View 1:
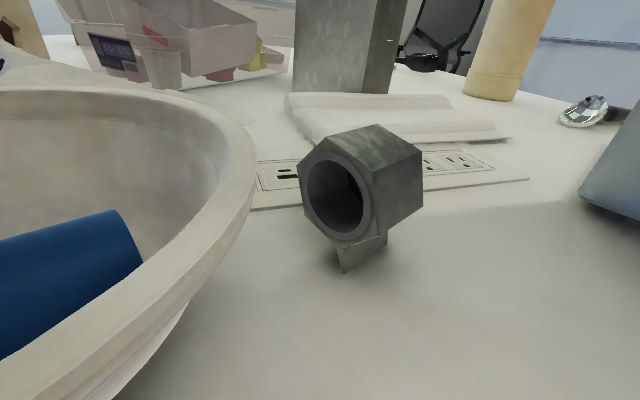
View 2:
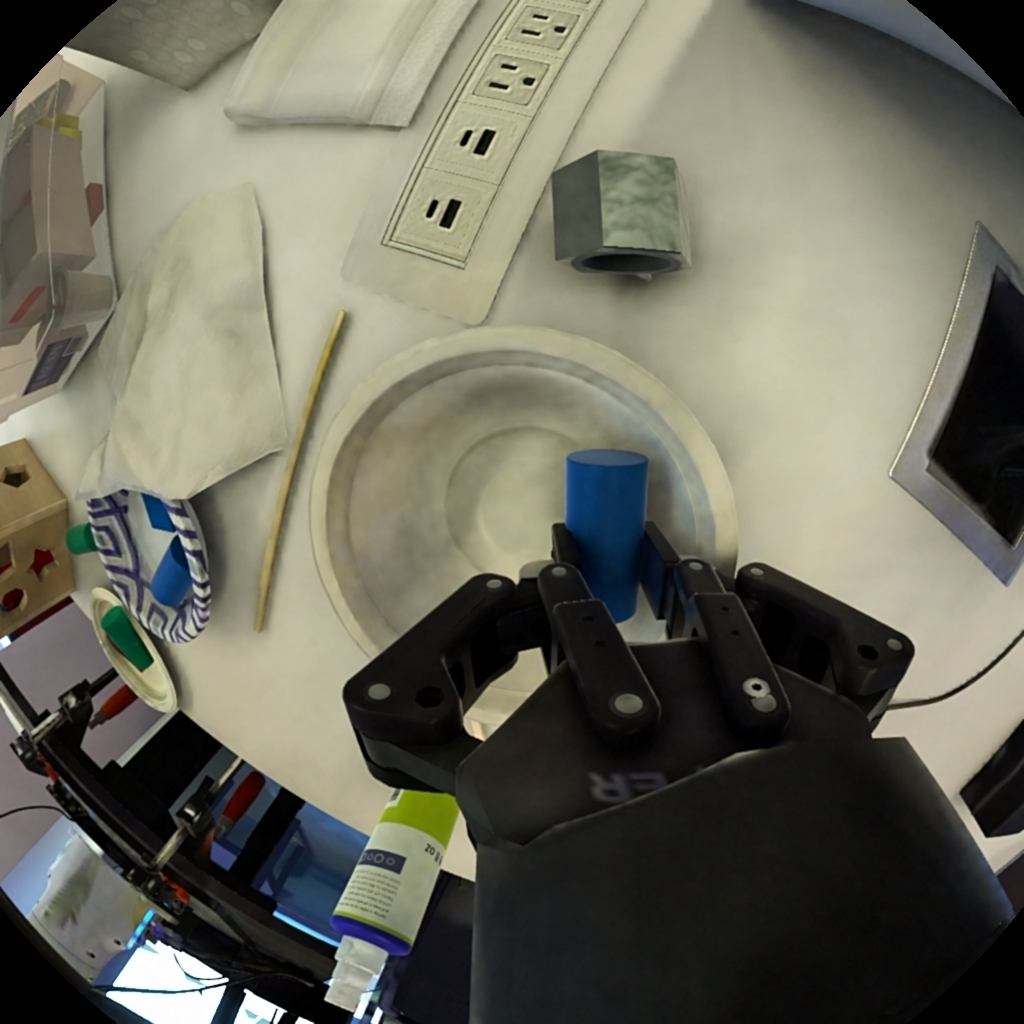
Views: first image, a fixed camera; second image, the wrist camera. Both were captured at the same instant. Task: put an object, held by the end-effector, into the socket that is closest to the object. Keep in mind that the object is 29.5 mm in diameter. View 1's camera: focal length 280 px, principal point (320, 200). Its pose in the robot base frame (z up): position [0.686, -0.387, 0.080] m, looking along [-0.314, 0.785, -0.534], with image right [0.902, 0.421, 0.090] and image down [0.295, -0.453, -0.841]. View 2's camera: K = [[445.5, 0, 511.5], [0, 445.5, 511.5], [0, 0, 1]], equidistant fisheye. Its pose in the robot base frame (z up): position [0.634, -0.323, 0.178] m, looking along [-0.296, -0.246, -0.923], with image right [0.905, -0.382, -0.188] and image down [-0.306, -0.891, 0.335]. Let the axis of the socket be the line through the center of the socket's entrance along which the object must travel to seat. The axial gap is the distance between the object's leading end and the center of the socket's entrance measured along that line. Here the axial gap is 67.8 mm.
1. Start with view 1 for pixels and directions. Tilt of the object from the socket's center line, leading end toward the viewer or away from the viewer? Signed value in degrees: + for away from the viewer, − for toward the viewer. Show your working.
Leading end at (136, 260)
20 mm back along its center line: (32, 301)
If it were straight, that would be at (33, 301)
The difference has a component of 0.2 px toward the viewer
At about 1.08 px/mm, that's 0.2 / 1.08 = 0.2 mm
Its back end leans asin(0.2 / 20) = 1° that way, so its leading end points away from the viewer
=> 1
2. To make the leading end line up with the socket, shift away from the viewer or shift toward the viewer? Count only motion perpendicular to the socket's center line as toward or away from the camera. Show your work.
View 1: leading end at (136, 260), socket at (332, 197)
View 2: leading end at (607, 456), socket at (625, 263)
Let g be the gap along the axis, d the offset away from view 1's camera, and s the offset downward in view 1
s ≈ -6.0 mm
In view 1 it looks 53.6 mm out along the axis: 0.76 g + 0.65 d + 0.02 s = 53.6
In view 2 it looks -6.6 mm across the axis (right is positive): -0.79 d + 0.61 s = -6.6
Solving: g = 67.5 mm, d = 3.7 mm
=> toward
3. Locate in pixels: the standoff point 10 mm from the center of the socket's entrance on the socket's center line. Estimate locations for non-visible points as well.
(314, 205)
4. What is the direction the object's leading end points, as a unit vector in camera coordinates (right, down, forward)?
[0.71, -0.31, 0.63]
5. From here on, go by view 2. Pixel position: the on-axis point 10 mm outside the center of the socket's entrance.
(626, 291)
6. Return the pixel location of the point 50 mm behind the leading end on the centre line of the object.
(602, 583)
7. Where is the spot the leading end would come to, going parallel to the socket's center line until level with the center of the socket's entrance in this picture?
(606, 262)
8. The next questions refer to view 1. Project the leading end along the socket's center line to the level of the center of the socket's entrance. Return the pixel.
(321, 186)
